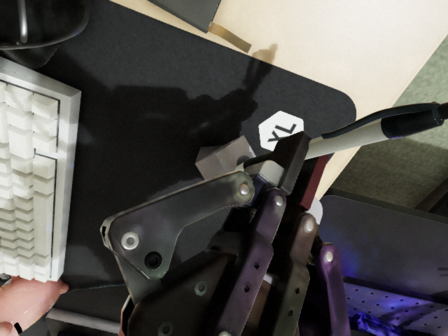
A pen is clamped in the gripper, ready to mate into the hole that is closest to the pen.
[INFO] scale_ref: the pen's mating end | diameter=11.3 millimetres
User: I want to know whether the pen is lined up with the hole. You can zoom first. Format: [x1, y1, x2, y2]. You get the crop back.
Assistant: [190, 110, 290, 210]
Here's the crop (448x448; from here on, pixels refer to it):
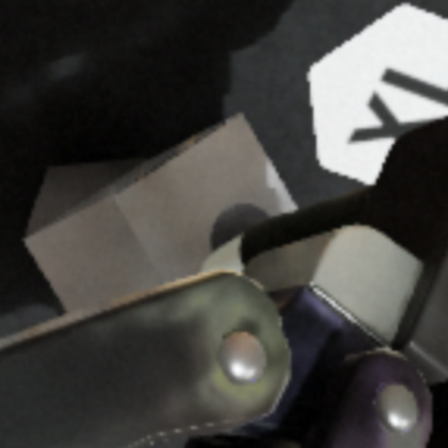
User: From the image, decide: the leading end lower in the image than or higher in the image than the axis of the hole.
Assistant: Lower
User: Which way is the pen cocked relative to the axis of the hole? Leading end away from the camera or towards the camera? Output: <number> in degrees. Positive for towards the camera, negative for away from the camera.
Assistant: -1
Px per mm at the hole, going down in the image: 5.4
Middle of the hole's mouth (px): (248, 246)
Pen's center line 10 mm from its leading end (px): (241, 260)
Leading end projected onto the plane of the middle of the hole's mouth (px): (204, 271)
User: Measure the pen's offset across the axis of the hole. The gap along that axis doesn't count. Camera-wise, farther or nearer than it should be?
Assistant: Nearer
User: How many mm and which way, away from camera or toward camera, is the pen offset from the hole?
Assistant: 11 mm toward the camera.
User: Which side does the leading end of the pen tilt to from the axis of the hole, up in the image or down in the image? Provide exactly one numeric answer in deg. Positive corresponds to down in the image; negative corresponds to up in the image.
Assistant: -1
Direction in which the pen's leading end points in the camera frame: [-0.49, 0.16, 0.85]
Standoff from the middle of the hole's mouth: 0.2 cm
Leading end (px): (210, 269)
